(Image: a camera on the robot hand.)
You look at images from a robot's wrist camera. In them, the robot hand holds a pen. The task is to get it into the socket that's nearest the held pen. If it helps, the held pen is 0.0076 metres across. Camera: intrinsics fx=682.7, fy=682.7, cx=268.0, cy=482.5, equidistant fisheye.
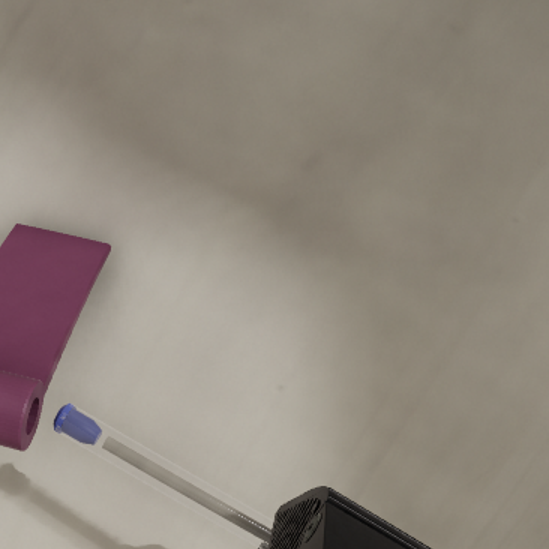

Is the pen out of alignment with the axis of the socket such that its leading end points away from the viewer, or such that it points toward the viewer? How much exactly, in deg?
2° away

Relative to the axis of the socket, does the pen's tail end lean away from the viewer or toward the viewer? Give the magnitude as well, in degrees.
2° toward

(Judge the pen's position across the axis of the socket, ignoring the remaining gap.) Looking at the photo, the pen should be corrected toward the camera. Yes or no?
Yes

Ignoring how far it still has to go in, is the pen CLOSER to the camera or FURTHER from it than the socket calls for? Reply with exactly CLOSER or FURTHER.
FURTHER

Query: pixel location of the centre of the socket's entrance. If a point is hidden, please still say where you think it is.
(32, 416)

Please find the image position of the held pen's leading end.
(59, 414)

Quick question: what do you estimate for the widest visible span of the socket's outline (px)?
39

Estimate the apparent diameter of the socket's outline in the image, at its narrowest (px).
9

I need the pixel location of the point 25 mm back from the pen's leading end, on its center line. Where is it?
(149, 467)

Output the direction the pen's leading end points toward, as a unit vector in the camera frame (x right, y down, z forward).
[-0.86, -0.50, -0.10]

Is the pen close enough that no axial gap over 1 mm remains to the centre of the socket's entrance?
no

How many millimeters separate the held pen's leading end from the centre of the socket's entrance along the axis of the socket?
4.6 mm

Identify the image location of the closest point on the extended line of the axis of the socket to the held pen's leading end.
(51, 420)

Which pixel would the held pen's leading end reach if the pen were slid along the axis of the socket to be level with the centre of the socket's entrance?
(41, 410)
